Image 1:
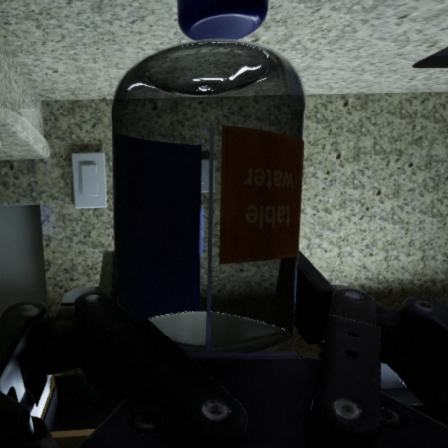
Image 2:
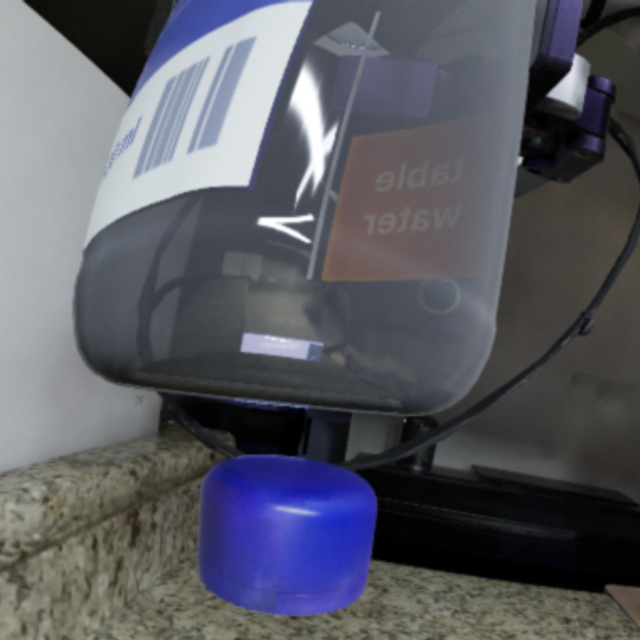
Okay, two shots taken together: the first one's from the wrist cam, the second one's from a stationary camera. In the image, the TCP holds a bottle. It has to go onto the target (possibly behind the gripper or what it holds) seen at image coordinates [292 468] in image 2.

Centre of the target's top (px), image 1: (221, 30)
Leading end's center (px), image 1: (205, 69)
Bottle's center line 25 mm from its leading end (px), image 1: (204, 141)
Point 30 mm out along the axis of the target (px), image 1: (221, 120)
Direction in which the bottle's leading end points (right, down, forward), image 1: [-0.01, -0.99, -0.17]
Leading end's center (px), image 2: (267, 395)
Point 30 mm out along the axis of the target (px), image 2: (321, 290)
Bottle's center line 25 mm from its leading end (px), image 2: (292, 244)
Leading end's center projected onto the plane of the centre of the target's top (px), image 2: (258, 466)
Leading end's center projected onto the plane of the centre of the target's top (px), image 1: (205, 34)
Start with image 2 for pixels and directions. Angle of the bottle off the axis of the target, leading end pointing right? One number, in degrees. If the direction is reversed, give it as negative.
+1
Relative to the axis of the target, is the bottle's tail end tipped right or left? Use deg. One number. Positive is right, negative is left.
-1
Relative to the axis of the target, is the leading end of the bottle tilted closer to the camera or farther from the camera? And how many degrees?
1 deg closer
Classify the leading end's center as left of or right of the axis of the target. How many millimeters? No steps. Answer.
6 mm left
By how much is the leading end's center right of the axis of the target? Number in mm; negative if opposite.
-6
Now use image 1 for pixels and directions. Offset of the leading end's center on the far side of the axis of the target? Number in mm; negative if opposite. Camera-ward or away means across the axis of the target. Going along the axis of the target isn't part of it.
+2
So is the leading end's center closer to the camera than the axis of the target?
No
